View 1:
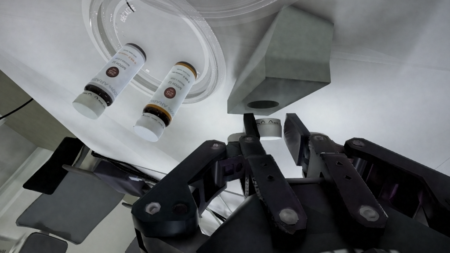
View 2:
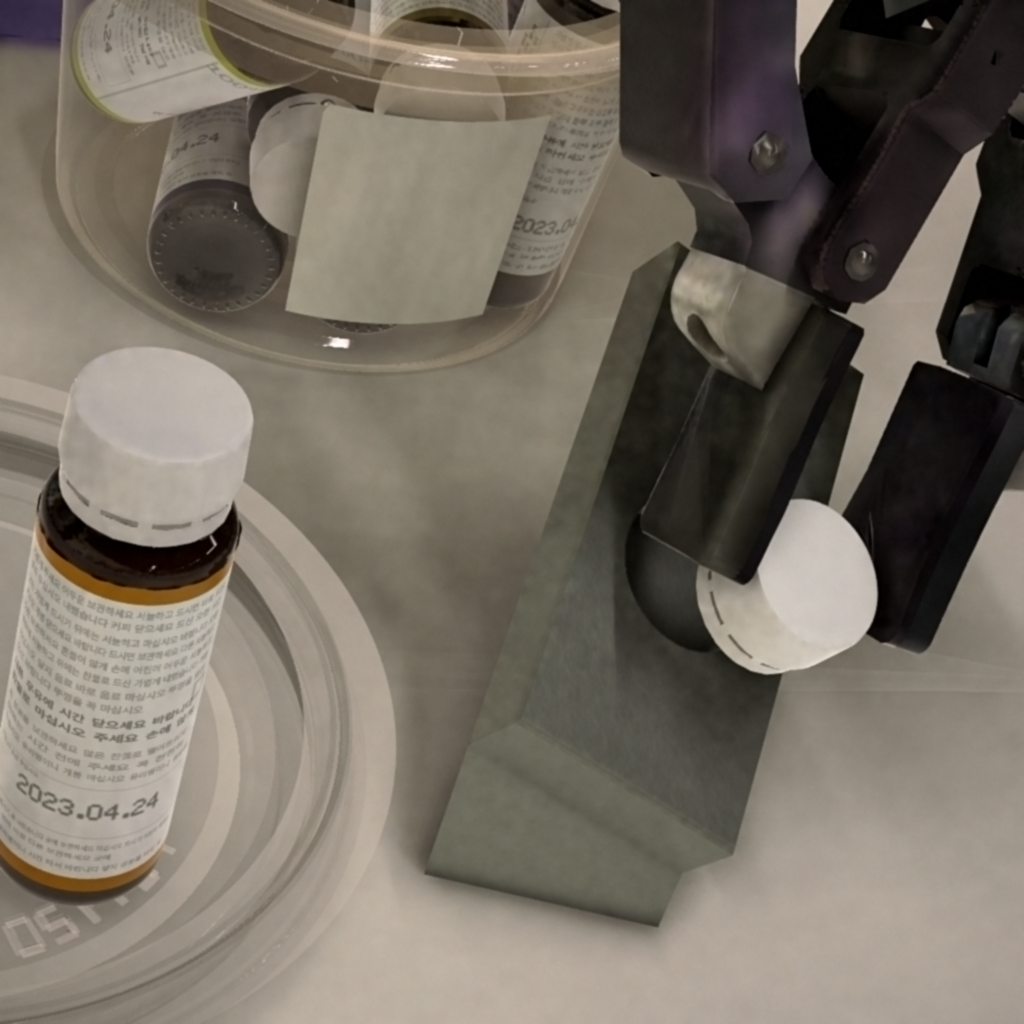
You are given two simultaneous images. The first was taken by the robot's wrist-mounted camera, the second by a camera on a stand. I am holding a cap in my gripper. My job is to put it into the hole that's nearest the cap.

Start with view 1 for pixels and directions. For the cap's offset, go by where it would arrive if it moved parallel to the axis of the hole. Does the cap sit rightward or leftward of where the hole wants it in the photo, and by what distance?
Rightward, 2 mm

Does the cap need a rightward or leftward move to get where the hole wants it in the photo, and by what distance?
Leftward, 2 mm

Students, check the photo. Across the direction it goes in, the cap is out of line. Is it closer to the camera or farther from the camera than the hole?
Farther

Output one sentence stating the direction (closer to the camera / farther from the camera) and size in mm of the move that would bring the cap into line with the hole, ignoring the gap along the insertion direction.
Move it 7 mm closer to the camera.

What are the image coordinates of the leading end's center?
[266, 120]

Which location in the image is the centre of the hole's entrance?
[262, 104]

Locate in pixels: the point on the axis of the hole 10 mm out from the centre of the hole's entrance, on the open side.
[263, 118]

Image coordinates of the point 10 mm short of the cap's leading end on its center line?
[266, 133]

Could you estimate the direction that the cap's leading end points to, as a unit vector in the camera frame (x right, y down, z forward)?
[0.00, -0.99, 0.16]

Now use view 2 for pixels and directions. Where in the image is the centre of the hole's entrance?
[691, 572]

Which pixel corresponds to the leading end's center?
[755, 602]

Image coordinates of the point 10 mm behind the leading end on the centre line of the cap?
[802, 580]

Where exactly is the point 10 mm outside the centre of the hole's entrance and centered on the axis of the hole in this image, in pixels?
[735, 551]

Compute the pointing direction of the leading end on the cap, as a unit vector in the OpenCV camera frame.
[-0.55, 0.31, 0.77]

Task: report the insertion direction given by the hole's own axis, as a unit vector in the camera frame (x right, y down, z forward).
[-0.55, 0.32, 0.77]

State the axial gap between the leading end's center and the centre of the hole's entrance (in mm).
11 mm

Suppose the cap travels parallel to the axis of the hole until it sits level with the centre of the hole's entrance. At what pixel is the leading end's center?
[708, 624]

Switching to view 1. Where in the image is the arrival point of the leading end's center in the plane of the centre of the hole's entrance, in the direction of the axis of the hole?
[266, 107]
